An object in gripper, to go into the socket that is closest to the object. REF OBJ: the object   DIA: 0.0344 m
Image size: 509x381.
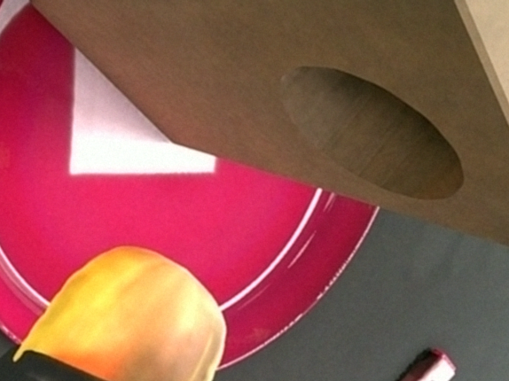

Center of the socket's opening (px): x=364, y=137
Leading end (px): x=185, y=268
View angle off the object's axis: 88 degrees
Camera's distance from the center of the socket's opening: 11.7 cm
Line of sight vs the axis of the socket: 68 degrees
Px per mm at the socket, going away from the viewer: 2.4
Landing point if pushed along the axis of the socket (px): x=319, y=94

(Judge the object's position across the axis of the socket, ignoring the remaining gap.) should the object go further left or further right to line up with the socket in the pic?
further right

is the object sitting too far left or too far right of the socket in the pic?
too far left

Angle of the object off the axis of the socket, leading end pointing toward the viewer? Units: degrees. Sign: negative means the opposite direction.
0

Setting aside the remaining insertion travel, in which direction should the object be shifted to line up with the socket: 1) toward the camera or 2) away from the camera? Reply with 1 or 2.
2

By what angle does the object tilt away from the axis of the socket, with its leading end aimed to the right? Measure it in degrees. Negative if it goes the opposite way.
0
